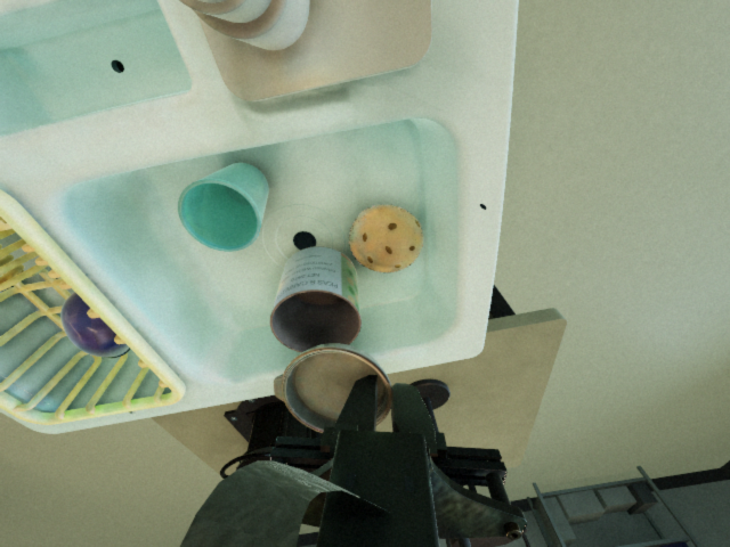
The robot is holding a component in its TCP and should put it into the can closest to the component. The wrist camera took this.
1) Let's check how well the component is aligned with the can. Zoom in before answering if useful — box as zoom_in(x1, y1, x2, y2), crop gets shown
zoom_in(180, 180, 420, 420)
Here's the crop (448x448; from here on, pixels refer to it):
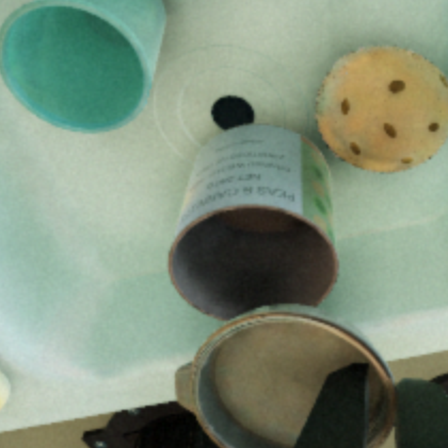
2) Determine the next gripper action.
Tilt the component's back end 11 degrees right and 14 degrees away from the camera, pivoting on its leading end. Shift the component 15.5 mm left and 7.9 mm towards the camera. Then guide it straight in.
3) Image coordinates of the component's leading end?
(296, 379)
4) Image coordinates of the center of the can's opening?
(254, 270)
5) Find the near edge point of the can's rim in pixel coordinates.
(255, 208)
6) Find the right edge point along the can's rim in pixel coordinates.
(334, 271)
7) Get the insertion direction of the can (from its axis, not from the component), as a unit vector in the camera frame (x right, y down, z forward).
[-0.08, -0.58, 0.81]
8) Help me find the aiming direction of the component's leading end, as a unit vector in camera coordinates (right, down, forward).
[0.08, -0.36, 0.93]
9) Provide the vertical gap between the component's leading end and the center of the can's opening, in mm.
40.9
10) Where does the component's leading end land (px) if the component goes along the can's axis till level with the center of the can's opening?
(295, 285)
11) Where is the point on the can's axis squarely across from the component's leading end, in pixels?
(247, 365)
